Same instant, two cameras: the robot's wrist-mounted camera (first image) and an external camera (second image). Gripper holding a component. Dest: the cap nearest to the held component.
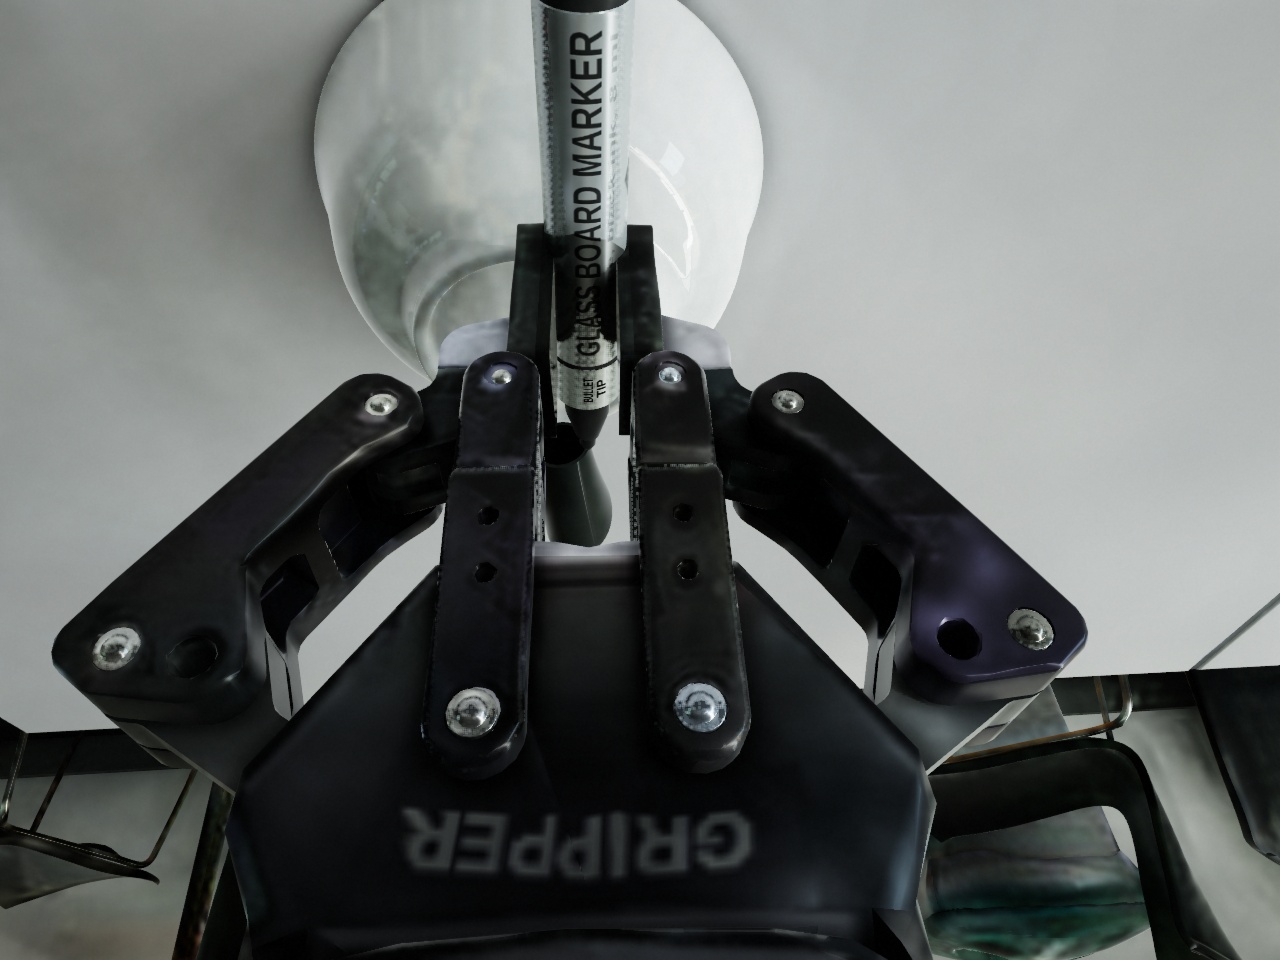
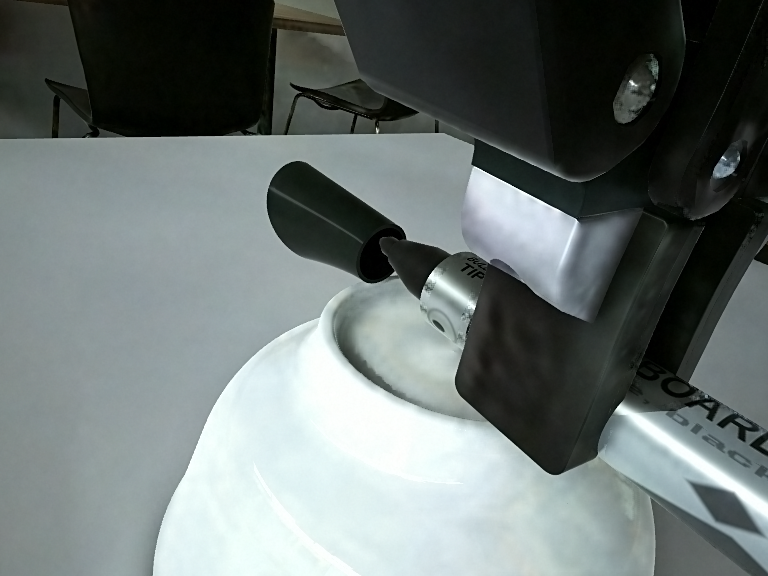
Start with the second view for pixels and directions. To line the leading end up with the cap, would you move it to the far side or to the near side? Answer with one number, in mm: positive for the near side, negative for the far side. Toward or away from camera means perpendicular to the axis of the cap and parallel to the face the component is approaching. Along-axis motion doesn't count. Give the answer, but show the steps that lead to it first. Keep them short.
The second view: leading end at [381, 240], cap at [382, 254]
The first view: leading end at [587, 448], cap at [560, 444]
Let g be the gap along the axis, d the offset away from the second view's camera, and s the offset downward in the second view
s ≈ -2.5 mm
In the second view it looks -1.8 mm out along the axis: 0.76 g + 0.65 d + 0.01 s = -1.8
In the first view it looks 6.5 mm across the axis (right is positive): -0.74 d + 0.67 s = 6.5
Solving: g = 7.1 mm, d = -11.0 mm
Answer: -11.0
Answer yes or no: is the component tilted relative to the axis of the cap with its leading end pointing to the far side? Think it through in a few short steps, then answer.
If it were straight, the component would be seen about 49° from end-on
It's seen about 43° from end-on
Its back end leans 49 - 43 = 6° to the near side, so its leading end points to the far side
Answer: yes
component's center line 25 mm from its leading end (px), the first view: [587, 379]
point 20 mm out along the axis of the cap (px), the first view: [548, 391]
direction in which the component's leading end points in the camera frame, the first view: [-0.04, 0.58, 0.81]
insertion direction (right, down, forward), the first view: [0.06, 0.61, 0.79]
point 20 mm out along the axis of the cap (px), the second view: [441, 293]
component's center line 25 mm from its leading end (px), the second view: [457, 292]
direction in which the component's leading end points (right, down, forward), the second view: [-0.56, -0.44, 0.70]
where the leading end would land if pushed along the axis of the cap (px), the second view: [361, 227]
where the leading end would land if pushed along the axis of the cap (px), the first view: [591, 466]
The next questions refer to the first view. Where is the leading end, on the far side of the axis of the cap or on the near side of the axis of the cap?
near side
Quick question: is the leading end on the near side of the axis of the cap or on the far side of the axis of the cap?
near side
